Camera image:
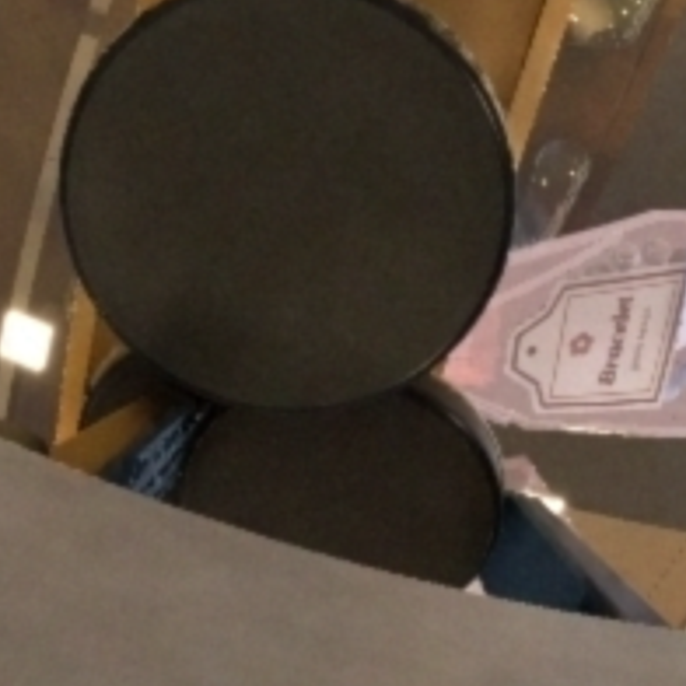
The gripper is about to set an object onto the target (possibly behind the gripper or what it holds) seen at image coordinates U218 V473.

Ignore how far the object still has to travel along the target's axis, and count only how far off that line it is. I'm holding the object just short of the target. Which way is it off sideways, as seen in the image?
Right.
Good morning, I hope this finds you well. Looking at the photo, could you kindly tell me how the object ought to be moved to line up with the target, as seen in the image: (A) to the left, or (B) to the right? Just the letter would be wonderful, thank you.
A
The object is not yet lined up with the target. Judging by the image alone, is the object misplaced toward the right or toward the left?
Toward the right
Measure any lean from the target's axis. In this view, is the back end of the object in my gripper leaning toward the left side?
Yes
